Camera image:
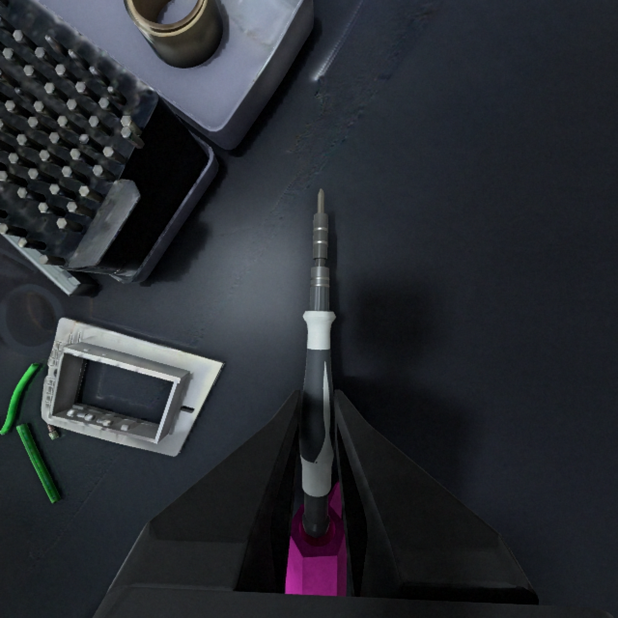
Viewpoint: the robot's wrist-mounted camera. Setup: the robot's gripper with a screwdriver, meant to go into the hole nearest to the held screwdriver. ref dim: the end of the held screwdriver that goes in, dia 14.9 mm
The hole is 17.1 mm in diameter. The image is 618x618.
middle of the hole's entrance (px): (317, 527)
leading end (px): (315, 525)
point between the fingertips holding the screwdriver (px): (317, 399)
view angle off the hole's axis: 44°
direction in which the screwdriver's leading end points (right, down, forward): [-0.02, 1.00, -0.03]
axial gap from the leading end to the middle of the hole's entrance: 1 mm
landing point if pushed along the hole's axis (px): (315, 526)
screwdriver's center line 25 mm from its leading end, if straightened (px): (316, 474)
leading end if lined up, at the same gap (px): (317, 525)

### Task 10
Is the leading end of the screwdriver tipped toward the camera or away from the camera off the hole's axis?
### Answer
toward
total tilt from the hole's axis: 4°
